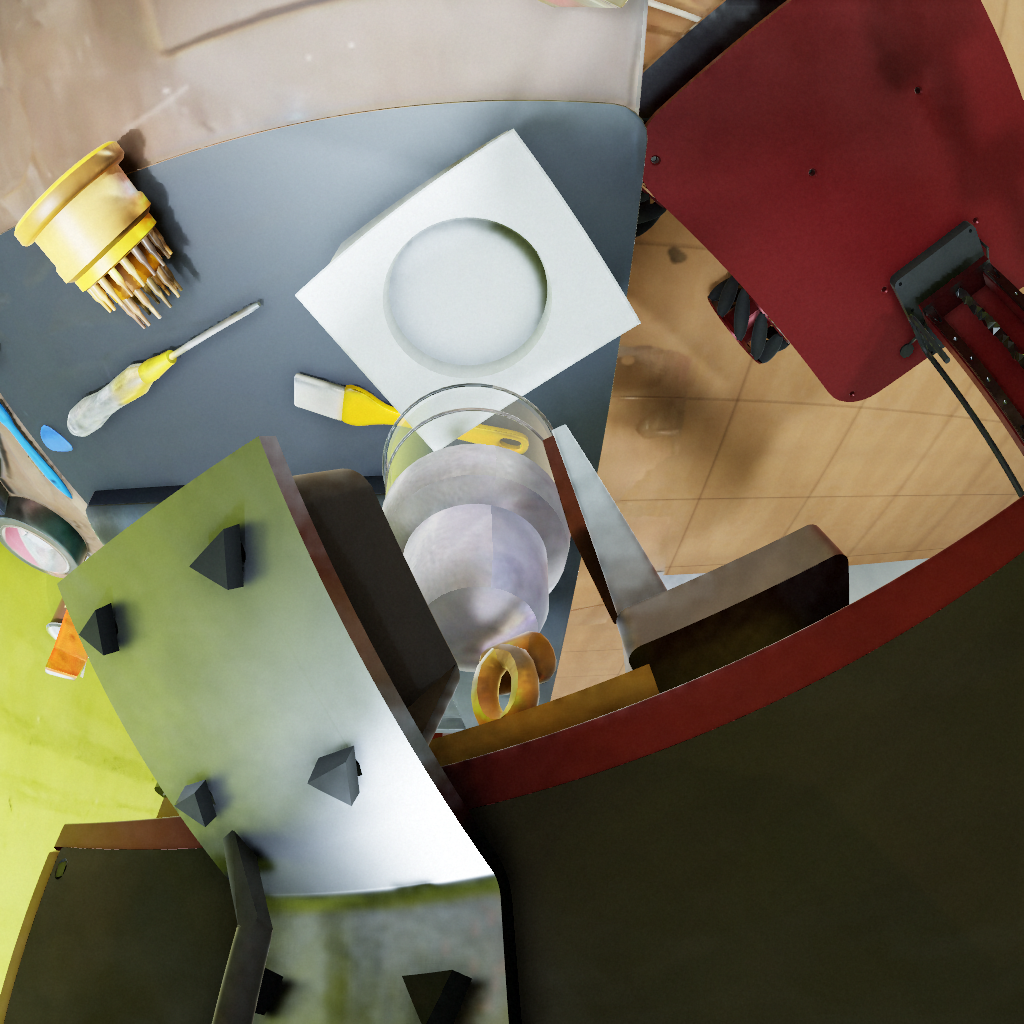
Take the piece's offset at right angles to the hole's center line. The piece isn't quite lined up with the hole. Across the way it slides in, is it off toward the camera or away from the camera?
away

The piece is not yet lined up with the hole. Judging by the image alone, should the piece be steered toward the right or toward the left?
Toward the left

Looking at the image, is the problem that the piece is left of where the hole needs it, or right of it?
It's right of it.

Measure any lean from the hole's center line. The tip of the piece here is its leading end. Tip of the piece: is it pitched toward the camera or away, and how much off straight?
Away, 4°
